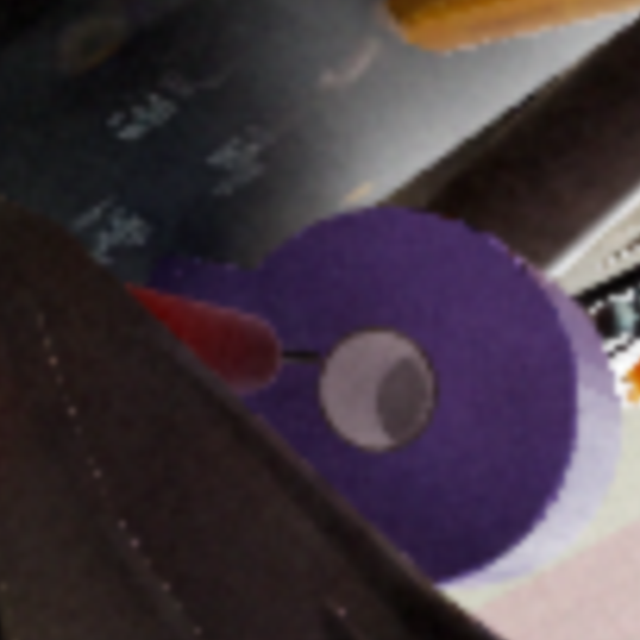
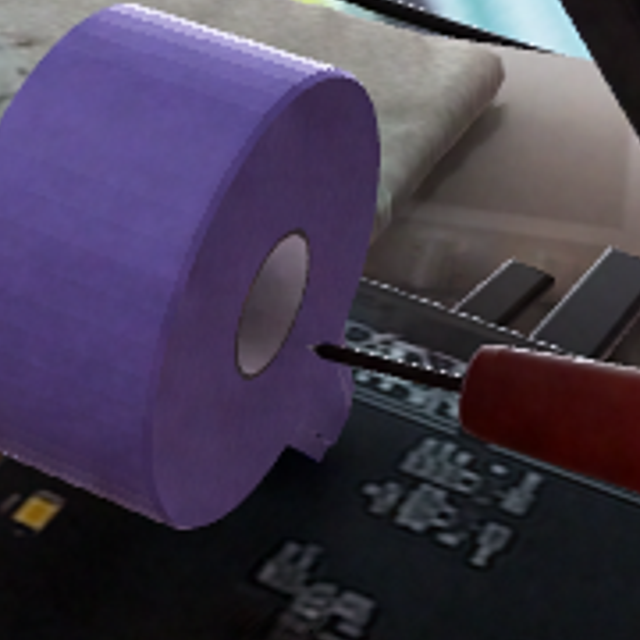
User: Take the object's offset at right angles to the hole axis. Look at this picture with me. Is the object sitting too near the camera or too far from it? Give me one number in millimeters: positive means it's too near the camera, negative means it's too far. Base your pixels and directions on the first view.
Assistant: -6 mm

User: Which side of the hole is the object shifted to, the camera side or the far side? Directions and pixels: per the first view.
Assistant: The far side, 6 mm.

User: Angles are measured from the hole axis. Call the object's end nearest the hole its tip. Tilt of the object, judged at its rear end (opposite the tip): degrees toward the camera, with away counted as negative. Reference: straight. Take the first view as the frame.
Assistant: -3.1°

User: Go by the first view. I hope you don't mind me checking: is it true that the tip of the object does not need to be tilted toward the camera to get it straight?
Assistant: Yes

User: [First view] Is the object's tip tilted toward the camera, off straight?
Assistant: Yes.

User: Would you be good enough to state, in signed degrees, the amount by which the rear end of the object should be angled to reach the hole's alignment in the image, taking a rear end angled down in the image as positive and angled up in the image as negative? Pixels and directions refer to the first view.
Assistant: -6.9°

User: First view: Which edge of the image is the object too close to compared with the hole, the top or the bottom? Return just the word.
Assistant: top

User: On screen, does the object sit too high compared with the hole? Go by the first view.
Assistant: Yes

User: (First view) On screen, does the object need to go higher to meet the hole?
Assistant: No
